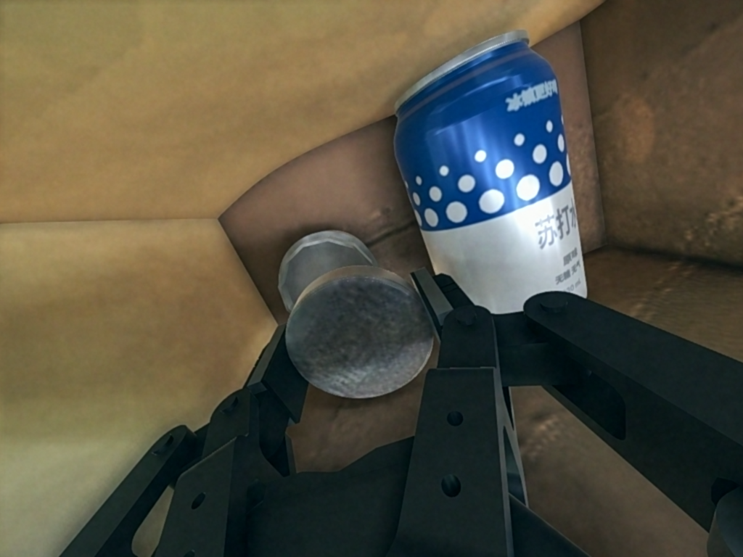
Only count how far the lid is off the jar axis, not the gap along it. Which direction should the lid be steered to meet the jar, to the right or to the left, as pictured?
It should be steered to the left.
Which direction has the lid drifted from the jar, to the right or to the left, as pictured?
It has drifted to the right.
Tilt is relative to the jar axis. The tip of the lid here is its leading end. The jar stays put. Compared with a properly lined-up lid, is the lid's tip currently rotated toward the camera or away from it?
The tip is rotated 4.9° toward the camera.
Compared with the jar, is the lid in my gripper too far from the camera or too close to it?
It's too far from the camera.
